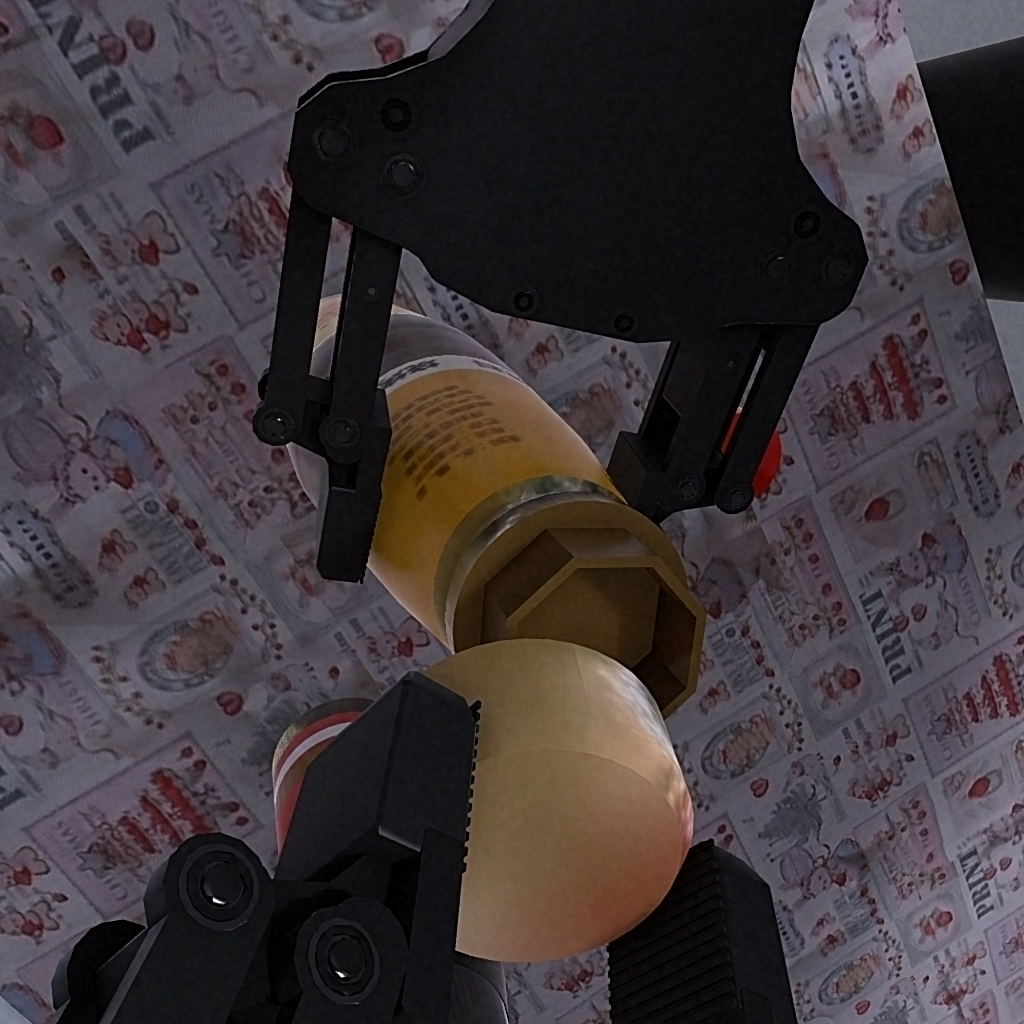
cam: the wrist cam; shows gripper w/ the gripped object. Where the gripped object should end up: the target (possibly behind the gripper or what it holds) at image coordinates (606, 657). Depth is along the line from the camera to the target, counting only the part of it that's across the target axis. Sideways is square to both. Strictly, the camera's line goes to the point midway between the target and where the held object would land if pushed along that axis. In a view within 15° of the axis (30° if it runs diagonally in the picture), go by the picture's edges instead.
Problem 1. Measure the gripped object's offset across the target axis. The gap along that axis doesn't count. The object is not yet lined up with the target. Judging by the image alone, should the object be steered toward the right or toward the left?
Toward the right

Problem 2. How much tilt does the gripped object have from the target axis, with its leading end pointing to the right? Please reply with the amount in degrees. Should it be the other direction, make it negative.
+13

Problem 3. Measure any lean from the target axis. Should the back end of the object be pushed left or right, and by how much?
Right, 13°

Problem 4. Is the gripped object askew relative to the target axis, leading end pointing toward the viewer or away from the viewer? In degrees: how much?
5° toward

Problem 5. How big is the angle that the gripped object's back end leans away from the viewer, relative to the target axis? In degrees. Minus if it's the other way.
+5

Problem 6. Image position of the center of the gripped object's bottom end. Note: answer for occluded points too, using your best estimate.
[521, 757]

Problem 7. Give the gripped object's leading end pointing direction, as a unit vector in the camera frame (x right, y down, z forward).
[-0.09, -0.46, 0.88]

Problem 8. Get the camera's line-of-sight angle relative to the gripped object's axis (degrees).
42

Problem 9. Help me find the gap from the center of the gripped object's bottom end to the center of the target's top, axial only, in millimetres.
9

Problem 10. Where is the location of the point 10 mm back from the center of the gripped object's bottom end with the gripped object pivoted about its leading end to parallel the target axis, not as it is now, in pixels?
[544, 806]

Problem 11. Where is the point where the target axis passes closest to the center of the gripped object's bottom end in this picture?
[632, 690]

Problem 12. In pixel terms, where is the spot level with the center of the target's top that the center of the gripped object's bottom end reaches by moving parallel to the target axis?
[503, 719]
